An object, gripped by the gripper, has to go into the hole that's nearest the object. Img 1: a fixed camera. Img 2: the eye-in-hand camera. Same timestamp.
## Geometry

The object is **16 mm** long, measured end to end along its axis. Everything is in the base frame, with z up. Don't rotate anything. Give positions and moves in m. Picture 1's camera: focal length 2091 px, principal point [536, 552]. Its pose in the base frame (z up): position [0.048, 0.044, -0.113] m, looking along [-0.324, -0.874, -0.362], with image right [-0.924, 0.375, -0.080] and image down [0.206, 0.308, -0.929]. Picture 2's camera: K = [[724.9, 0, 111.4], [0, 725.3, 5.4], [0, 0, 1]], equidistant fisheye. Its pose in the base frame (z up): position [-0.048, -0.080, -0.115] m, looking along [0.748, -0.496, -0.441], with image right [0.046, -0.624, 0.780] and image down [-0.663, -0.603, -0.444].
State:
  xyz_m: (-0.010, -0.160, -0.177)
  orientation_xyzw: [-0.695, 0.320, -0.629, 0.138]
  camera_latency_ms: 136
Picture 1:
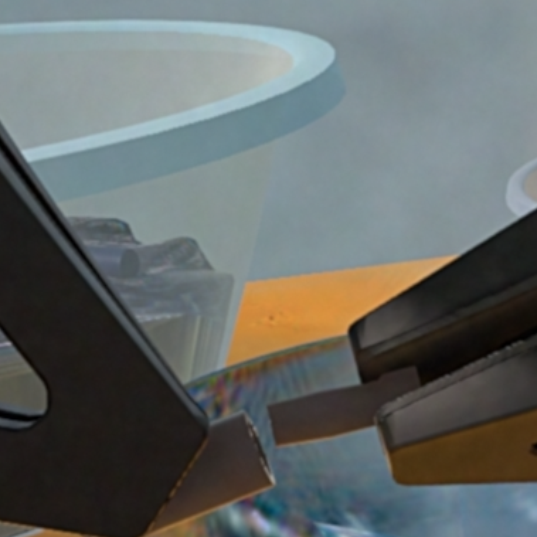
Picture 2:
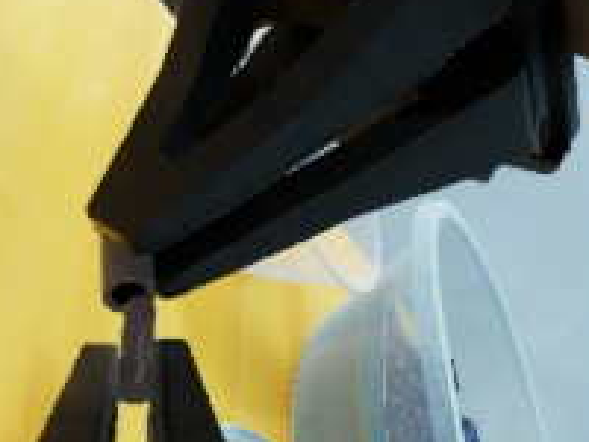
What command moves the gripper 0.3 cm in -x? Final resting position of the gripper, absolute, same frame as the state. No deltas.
(-0.013, -0.160, -0.177)
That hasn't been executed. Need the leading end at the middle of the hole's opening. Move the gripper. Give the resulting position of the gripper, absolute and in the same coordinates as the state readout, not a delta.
(-0.008, -0.159, -0.179)
